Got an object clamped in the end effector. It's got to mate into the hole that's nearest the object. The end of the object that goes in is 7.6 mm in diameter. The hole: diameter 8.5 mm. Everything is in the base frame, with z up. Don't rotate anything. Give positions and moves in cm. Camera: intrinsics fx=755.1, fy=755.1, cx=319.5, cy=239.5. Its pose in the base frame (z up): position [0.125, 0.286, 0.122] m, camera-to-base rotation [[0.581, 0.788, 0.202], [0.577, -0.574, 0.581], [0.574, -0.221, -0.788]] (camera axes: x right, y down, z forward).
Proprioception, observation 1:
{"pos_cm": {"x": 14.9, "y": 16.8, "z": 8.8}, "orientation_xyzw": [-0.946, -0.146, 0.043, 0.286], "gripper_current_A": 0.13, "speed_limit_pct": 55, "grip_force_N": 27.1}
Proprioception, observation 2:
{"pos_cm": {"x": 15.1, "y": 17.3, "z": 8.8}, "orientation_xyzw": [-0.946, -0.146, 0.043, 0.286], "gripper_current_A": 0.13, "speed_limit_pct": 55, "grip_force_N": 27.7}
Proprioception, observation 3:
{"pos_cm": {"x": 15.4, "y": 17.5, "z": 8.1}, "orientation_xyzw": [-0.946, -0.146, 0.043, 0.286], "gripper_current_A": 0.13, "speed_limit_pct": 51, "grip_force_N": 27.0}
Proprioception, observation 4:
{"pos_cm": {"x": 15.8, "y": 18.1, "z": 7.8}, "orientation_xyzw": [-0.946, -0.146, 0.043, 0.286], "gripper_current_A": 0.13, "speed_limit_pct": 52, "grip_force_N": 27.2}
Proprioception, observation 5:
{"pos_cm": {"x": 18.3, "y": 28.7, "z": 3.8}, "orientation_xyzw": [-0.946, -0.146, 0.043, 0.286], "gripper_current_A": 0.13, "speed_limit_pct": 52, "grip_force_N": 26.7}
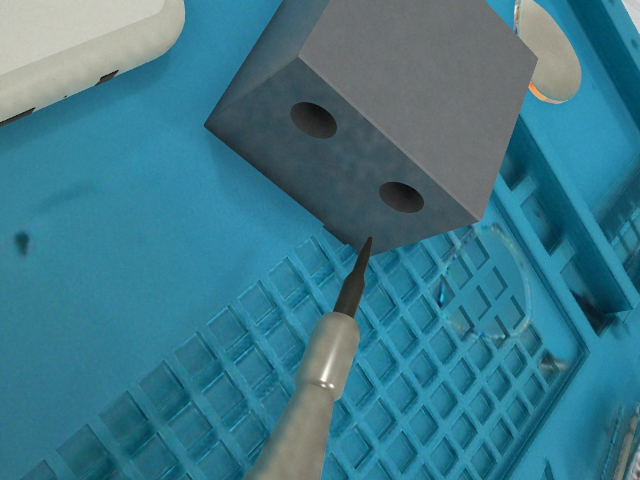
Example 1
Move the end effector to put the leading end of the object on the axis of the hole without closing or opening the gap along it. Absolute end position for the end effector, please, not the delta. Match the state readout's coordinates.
{"x": 18.4, "y": 28.7, "z": 4.1}

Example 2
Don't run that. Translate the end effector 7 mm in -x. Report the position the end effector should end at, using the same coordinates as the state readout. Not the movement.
{"x": 17.6, "y": 28.7, "z": 3.8}

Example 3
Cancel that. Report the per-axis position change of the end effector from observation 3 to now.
{"x": 2.9, "y": 11.2, "z": -4.3}

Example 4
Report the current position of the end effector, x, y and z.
{"x": 18.3, "y": 28.7, "z": 3.8}

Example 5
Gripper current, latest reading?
0.13 A
